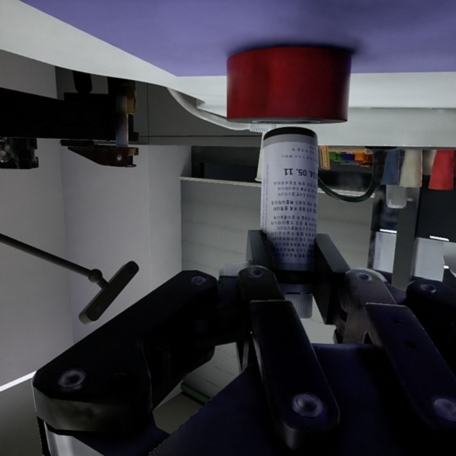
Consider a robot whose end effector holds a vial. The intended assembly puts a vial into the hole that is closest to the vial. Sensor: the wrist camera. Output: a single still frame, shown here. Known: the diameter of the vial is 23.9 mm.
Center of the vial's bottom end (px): (290, 135)
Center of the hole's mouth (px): (286, 122)
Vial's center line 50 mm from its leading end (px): (287, 248)
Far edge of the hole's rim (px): (286, 123)
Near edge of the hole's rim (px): (285, 120)
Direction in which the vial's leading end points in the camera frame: [0.04, -0.99, 0.11]
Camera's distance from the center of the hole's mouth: 17.8 cm
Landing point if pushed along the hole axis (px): (290, 122)
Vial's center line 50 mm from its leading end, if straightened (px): (285, 245)
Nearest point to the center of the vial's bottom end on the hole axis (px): (285, 135)

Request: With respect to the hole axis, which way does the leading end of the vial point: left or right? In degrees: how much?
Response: Left, 1 degree

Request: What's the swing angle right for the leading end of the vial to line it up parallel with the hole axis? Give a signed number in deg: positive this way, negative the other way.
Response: 1

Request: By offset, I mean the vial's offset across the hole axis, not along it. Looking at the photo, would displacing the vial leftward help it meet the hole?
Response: Yes

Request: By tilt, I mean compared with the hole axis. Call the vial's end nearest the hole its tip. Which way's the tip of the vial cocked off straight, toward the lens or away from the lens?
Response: Away

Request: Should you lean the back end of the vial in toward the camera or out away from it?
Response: away
